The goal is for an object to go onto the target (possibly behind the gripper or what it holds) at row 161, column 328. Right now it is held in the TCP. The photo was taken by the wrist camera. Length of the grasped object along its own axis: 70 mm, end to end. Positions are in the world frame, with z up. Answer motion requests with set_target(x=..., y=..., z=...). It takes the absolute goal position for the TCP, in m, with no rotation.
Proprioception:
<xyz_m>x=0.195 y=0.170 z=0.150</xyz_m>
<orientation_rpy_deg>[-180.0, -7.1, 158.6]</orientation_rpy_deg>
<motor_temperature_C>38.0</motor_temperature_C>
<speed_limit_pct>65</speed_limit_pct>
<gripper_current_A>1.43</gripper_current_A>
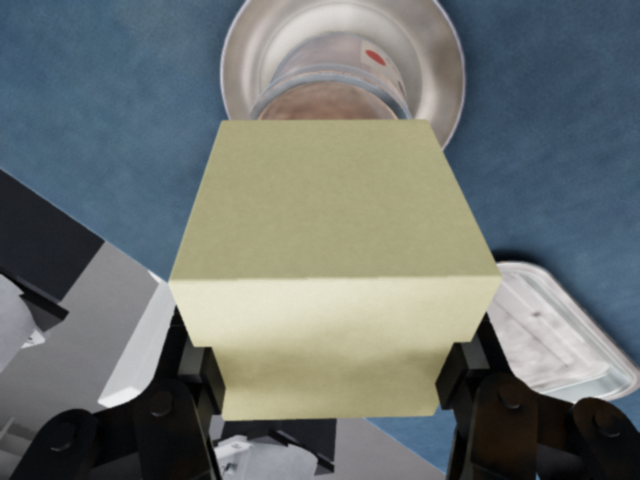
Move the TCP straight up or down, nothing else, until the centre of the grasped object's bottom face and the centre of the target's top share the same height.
set_target(x=0.195, y=0.170, z=0.113)
